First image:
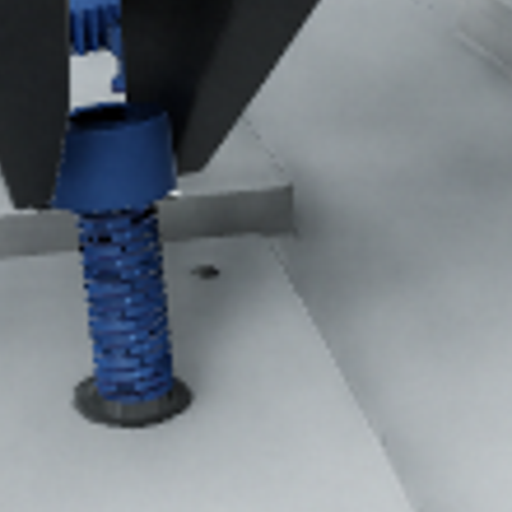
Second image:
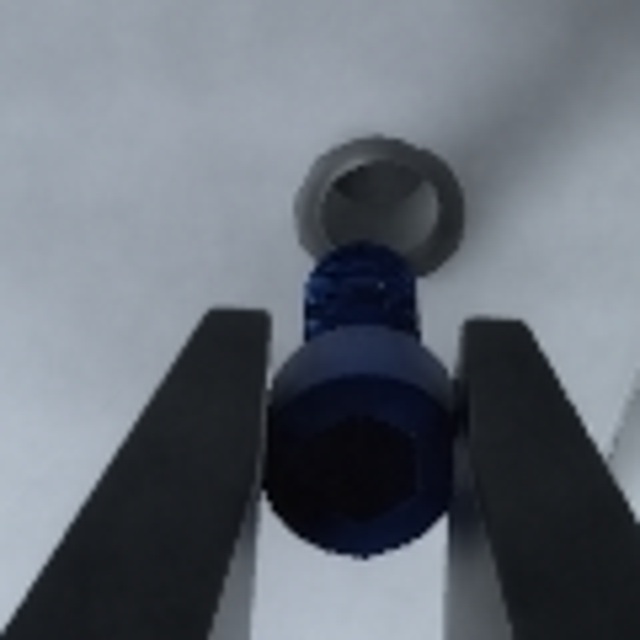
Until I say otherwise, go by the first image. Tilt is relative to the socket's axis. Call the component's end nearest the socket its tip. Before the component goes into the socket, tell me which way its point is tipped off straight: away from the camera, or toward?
Toward
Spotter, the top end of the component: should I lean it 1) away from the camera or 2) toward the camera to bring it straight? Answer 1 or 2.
2
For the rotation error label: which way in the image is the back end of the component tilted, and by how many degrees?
Left, 4°
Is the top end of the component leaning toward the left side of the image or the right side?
Left side
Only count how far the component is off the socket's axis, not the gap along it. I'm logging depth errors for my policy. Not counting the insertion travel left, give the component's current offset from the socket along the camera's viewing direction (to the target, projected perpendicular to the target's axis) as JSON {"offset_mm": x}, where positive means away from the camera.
{"offset_mm": -4.6}
